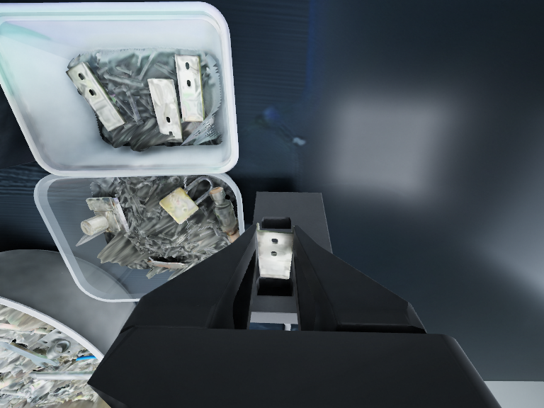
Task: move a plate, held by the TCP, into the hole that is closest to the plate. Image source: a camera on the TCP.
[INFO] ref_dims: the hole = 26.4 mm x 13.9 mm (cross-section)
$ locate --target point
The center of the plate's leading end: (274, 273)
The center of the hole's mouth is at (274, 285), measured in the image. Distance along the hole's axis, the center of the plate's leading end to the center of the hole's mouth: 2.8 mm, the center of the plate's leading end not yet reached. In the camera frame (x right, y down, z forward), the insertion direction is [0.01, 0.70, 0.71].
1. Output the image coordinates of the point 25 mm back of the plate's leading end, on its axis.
(275, 255)
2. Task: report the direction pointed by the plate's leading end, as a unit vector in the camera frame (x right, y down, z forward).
[0.00, 0.68, 0.73]
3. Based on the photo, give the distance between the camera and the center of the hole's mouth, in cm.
16.3 cm
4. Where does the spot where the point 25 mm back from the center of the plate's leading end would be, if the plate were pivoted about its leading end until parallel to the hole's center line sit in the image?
(274, 254)
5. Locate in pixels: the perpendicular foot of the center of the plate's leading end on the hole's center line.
(274, 284)
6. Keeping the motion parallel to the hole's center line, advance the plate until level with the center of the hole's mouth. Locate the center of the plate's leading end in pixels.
(274, 274)
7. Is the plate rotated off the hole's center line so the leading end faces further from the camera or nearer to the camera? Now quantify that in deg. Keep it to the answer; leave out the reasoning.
further, 1 deg
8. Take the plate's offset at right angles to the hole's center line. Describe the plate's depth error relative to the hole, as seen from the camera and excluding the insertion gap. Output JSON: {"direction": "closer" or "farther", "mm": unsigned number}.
{"direction": "farther", "mm": 8}
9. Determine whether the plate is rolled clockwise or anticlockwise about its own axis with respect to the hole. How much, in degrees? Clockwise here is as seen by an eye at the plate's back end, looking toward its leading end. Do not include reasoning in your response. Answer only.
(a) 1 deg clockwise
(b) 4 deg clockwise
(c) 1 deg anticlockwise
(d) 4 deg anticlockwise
b
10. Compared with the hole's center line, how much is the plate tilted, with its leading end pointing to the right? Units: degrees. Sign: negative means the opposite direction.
0
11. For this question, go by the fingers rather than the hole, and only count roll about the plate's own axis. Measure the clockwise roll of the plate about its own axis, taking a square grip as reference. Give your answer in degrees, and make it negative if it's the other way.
4
